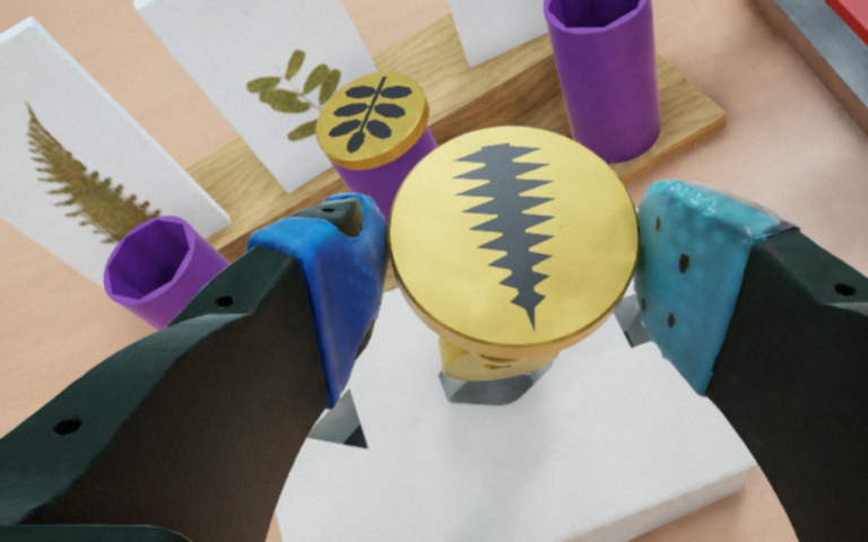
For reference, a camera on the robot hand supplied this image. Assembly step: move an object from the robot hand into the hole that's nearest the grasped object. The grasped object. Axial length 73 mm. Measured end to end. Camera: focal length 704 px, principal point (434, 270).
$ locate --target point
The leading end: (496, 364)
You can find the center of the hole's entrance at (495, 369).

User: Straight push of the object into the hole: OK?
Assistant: Yes. It's lined up and straight, so push it straight in.
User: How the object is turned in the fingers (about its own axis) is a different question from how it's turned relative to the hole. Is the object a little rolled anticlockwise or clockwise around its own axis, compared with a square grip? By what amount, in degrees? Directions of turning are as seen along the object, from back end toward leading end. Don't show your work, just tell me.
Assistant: 8 degrees anticlockwise
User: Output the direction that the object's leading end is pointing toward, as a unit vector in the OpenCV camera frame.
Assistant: [0.05, 0.42, 0.91]
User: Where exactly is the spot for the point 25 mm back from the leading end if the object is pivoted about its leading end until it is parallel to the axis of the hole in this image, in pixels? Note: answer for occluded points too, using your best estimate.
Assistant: (502, 330)
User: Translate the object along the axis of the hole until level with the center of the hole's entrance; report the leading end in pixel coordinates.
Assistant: (495, 369)
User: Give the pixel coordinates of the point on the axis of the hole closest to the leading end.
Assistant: (496, 364)
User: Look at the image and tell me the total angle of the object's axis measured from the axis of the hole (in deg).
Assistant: 1
